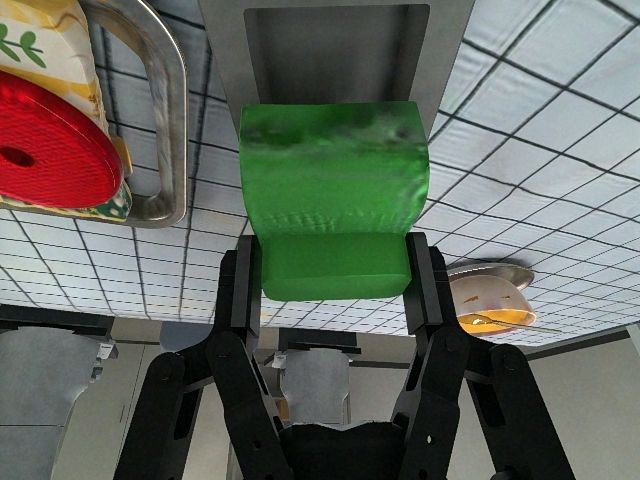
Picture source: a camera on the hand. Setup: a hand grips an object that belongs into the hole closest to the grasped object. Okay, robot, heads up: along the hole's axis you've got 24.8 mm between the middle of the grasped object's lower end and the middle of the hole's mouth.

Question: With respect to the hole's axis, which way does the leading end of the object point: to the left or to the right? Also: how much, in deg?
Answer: 1 degree left
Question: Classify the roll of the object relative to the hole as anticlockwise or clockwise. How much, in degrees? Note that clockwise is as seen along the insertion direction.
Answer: 1 degree clockwise
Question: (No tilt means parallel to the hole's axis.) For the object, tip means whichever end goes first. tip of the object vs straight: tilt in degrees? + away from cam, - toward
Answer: -2°
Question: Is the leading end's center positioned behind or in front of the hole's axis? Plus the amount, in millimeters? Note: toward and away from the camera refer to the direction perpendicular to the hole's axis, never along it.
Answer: 16.9 mm behind
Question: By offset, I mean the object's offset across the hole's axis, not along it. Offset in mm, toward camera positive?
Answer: -16.9 mm
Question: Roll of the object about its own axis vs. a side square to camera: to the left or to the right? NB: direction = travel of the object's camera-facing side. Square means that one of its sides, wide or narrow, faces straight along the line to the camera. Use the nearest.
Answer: Right
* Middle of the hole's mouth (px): [334, 89]
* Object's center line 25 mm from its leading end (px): [329, 207]
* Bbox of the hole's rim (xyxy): [240, 3, 432, 147]
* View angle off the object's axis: 49 degrees
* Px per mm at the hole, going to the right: 2.3
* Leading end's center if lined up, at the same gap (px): [337, 129]
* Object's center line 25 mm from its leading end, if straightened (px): [328, 205]
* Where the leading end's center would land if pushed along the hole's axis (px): [325, 121]
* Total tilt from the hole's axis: 3 degrees
